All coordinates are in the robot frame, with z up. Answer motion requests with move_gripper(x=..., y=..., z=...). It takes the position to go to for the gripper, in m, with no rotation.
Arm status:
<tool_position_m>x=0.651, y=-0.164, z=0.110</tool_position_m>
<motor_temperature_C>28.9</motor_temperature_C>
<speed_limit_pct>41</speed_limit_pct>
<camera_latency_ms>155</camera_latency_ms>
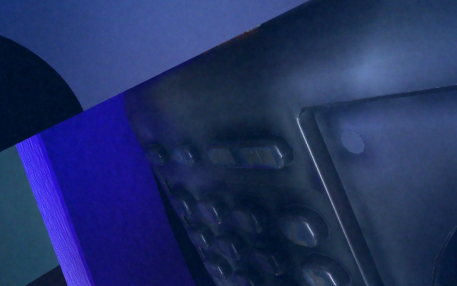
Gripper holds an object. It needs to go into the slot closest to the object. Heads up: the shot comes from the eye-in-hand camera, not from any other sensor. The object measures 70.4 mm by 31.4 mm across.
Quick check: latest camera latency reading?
155 ms
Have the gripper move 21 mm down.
move_gripper(x=0.651, y=-0.164, z=0.089)
